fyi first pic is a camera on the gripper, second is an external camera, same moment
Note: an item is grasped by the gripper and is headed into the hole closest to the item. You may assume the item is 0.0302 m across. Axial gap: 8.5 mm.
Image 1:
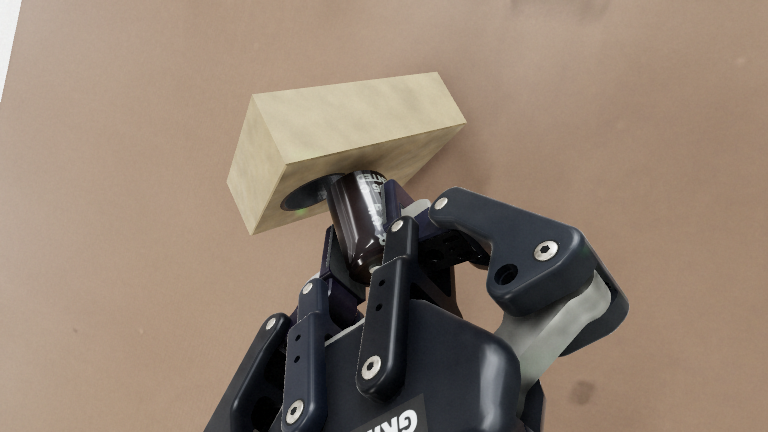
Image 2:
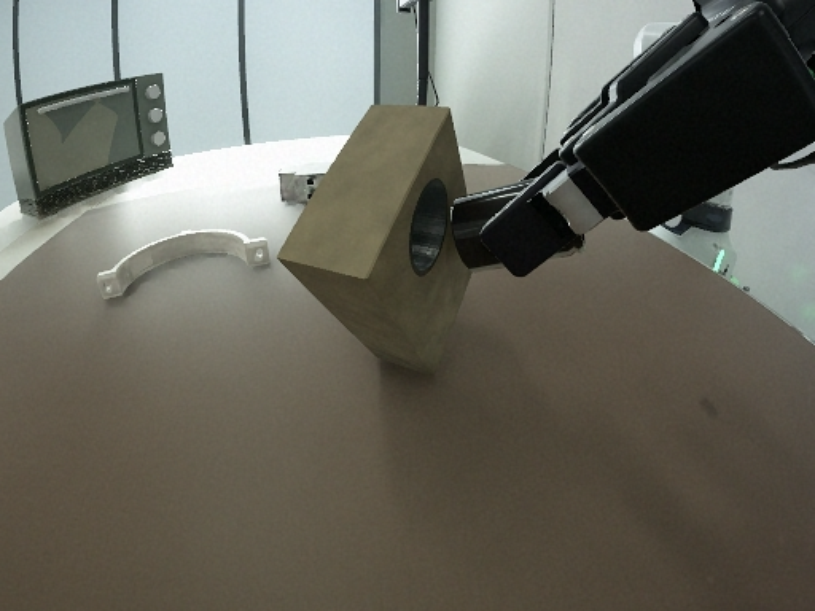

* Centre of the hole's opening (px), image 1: (315, 192)
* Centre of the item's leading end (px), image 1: (357, 191)
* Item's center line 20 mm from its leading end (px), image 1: (368, 224)
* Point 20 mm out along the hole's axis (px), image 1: (333, 229)
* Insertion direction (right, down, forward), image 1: [-0.45, -0.87, 0.19]
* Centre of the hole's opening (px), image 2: (430, 227)
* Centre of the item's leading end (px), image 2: (466, 235)
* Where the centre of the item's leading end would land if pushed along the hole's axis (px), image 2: (446, 231)
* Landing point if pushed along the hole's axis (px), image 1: (349, 175)
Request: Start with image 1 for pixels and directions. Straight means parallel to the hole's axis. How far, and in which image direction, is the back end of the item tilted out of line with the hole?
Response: 7° to the left
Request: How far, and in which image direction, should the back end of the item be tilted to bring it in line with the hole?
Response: 7° to the right
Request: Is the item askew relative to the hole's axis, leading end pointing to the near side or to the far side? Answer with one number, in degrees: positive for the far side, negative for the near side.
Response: 23
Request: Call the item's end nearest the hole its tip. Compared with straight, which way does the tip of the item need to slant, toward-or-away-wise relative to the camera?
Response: Toward the camera
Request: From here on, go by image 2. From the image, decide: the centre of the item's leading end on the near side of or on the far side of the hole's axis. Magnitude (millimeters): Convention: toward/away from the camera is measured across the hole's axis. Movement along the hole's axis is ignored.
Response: Far side, 18.0 mm
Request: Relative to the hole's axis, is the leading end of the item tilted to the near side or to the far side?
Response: Far side
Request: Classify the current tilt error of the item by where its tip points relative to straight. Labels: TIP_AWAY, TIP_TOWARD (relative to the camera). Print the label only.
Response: TIP_AWAY
